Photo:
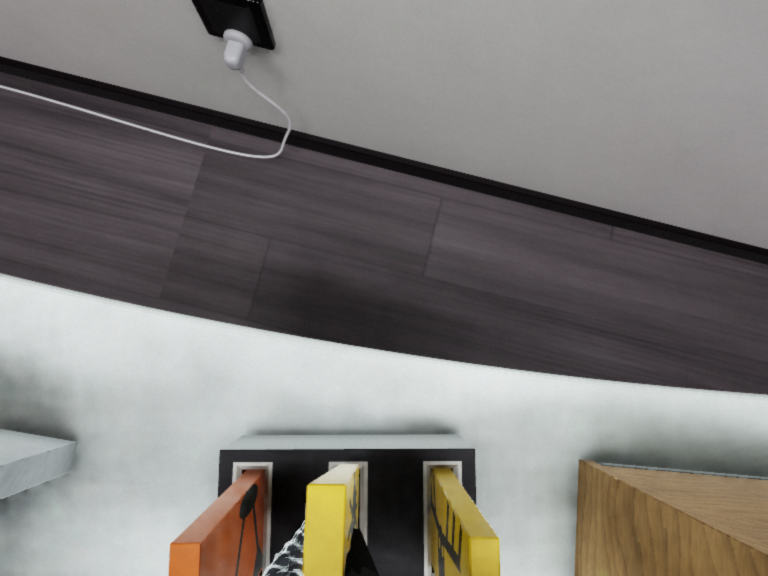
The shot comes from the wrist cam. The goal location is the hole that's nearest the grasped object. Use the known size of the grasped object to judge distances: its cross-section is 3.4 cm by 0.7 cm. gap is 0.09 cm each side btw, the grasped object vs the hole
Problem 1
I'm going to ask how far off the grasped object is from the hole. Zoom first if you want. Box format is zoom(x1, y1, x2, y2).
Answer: zoom(270, 356, 490, 576)
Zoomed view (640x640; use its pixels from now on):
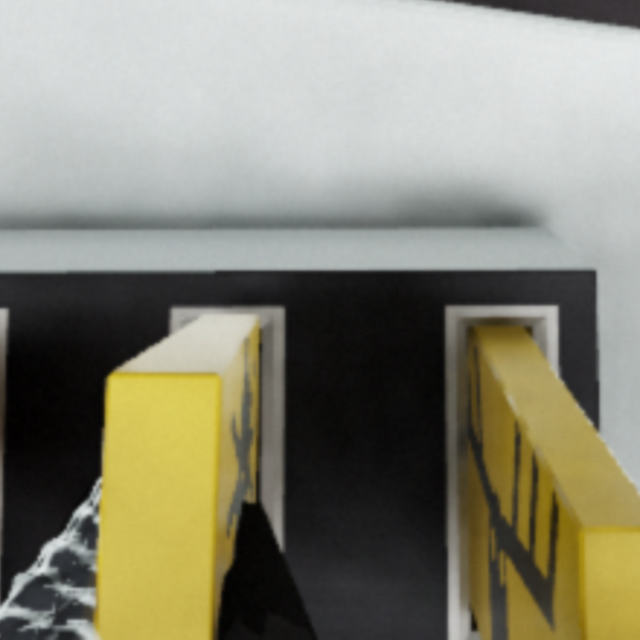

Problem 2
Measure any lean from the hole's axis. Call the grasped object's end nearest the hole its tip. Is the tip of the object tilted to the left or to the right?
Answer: The tip is tilted to the right.

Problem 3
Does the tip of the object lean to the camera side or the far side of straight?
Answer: It leans to the far side, by 10°.

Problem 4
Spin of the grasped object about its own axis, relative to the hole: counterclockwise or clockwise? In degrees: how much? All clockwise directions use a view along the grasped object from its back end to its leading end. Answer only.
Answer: clockwise, 1°

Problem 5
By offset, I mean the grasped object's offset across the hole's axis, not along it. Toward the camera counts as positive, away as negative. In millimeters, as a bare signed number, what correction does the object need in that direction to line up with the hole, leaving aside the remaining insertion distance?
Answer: -4
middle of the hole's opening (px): (225, 483)
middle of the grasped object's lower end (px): (226, 467)
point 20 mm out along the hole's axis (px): (217, 547)
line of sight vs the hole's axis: 18°
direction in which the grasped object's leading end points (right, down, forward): [-0.02, 0.30, 0.95]
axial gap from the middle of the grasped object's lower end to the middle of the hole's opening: 6 mm
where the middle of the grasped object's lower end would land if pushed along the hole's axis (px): (228, 451)
